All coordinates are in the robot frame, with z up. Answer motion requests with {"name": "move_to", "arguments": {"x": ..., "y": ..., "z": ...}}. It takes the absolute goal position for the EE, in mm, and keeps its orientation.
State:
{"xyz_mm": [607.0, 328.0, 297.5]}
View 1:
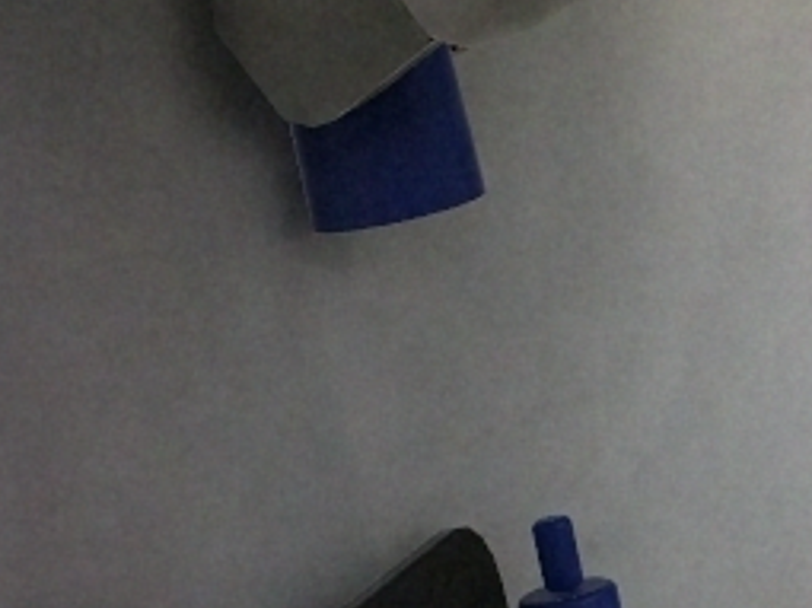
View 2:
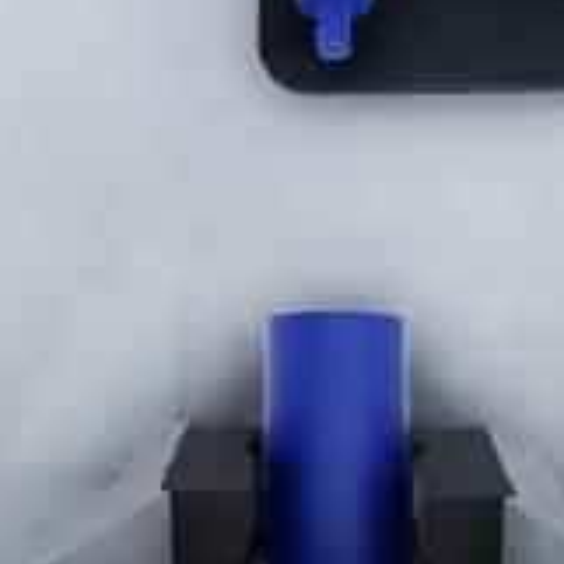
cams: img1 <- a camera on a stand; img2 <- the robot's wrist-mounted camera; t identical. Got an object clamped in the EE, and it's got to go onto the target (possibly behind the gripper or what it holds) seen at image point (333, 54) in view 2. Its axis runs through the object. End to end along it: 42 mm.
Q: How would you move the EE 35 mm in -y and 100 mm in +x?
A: {"name": "move_to", "arguments": {"x": 707.0, "y": 293.0, "z": 297.5}}
